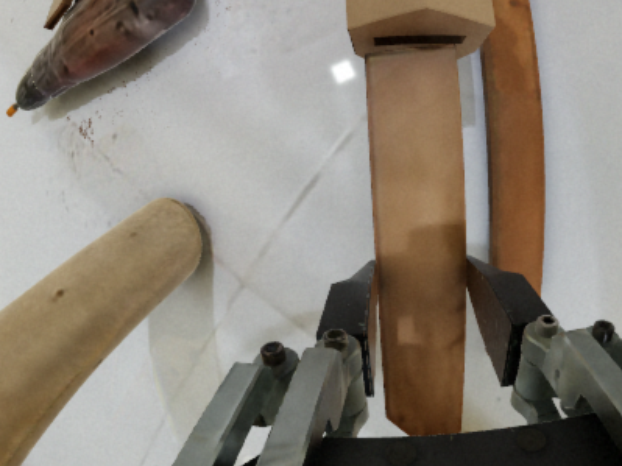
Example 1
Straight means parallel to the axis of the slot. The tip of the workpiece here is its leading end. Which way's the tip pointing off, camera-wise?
Away from the camera.
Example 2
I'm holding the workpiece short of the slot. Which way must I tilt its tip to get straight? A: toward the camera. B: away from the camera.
A
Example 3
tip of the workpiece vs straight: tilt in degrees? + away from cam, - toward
+3°
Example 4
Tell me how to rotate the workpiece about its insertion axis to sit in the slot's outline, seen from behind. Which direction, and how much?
Clockwise, 9 degrees
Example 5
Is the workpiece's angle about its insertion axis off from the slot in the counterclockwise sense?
Yes.
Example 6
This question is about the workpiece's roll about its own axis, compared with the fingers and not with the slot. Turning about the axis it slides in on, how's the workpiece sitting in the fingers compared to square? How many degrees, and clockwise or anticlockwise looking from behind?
9 degrees anticlockwise
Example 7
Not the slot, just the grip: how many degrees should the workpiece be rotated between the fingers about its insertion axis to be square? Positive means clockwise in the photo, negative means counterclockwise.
9°
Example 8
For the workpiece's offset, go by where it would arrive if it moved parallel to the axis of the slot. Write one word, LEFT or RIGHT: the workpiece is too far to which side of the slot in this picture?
LEFT
